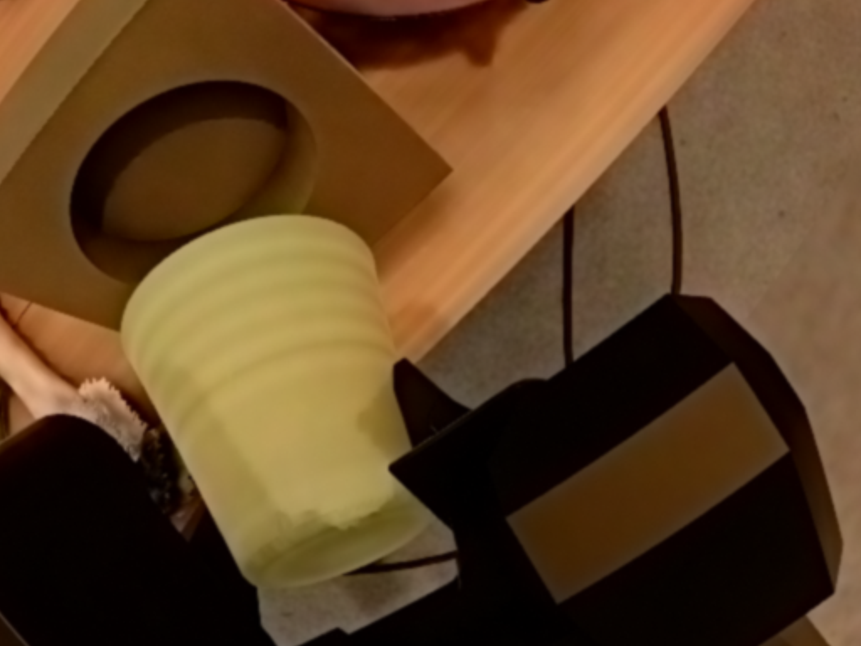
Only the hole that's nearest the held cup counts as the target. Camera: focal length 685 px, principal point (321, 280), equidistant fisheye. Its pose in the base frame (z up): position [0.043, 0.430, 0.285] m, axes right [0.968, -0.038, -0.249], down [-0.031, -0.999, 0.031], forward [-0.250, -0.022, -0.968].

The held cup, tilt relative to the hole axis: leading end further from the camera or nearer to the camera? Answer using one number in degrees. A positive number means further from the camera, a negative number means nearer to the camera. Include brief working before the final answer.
Leading end at (251, 311)
50 mm back along its center line: (308, 456)
If it were straight, that would be at (321, 449)
The difference has a component of 1.2 px further from the camera
At about 1.54 px/mm, that's 1.2 / 1.54 = 0.8 mm
Its rear end leans asin(0.8 / 50) = 1° that way, so its leading end points nearer to the camera
Answer: -1

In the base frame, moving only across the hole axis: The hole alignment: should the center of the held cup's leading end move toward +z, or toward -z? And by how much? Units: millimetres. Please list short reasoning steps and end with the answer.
Move to the right ≈ 1.4 mm, along [0.85, 0.41, -0.34]
Move further from the camera ≈ -20.6 mm, along [-0.03, -0.59, -0.80]
z: 1.4 × -0.34 + -20.6 × -0.8 = 16.0 mm
Answer: 16.0 mm +z

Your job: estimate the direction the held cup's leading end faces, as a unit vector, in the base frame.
[-0.46, 0.73, -0.50]

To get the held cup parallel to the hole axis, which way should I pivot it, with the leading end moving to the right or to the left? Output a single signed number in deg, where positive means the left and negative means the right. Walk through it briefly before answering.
Leading end at (251, 311)
50 mm back along its center line: (308, 456)
If it were straight, that would be at (321, 449)
The difference has a component of 15.1 px to the left
At about 3.82 px/mm, that's 15.1 / 3.82 = 4.0 mm
Its rear end leans asin(4.0 / 50) = 5° that way, so its leading end points to the right
Answer: 5

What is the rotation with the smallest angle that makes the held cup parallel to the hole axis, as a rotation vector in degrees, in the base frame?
[-1, 2, 4]

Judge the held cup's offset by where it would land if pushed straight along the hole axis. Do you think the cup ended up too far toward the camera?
No

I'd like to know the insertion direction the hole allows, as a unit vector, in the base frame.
[-0.53, 0.69, -0.49]
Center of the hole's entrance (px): (198, 195)
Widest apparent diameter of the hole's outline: 260 px
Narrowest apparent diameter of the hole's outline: 192 px
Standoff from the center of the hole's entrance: 33.8 mm
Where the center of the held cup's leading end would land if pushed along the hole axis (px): (215, 238)
